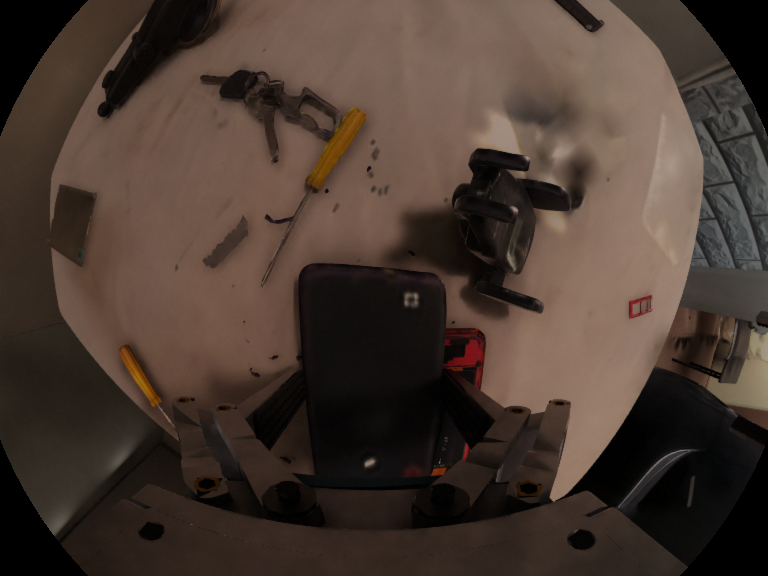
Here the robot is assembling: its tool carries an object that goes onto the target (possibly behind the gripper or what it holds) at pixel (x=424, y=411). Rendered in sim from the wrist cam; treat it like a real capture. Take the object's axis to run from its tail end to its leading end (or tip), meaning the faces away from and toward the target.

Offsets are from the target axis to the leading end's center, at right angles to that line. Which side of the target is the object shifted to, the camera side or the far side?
The camera side, 17.5 mm.
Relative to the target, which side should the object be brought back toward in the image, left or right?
Right
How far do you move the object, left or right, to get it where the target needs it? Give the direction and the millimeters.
32.0 mm right
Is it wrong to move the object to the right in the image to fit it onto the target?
No
